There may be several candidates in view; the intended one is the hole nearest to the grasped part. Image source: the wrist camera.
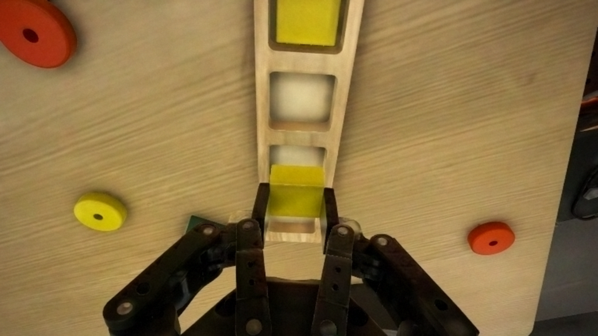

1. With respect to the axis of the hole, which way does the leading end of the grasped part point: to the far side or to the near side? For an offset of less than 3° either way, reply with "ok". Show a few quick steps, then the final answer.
If it were straight, the grasped part would be seen about 43° from end-on
It's seen about 48° from end-on
Its back end leans 48 - 43 = 5° to the far side, so its leading end points to the near side
Answer: Near side

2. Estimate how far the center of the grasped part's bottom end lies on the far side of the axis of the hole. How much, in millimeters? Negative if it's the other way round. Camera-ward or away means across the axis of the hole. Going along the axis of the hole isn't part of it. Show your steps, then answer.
Leading end at (296, 182), hole at (296, 168)
Gap along the axis ≈ 19.5 mm
Pushed straight in, it lands at (296, 162)
Its miss has a component of 5.8 px to the near side
Scale that way ≈ 1.11 px/mm
Offset = 5.8 / 1.11 = 5.2 mm
Answer: -5.2

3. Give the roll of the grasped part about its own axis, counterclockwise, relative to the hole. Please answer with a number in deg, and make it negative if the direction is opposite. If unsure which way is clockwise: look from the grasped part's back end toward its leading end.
+1

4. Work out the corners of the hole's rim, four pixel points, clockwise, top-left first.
(268, 144), (328, 147), (321, 190), (267, 187)

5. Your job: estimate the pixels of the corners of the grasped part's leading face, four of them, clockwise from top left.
(271, 163), (323, 166), (319, 198), (272, 196)

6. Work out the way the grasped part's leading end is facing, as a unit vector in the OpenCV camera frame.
[0.02, -0.71, 0.70]

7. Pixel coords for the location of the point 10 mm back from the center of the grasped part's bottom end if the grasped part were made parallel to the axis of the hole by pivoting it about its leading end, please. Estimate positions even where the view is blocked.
(296, 193)
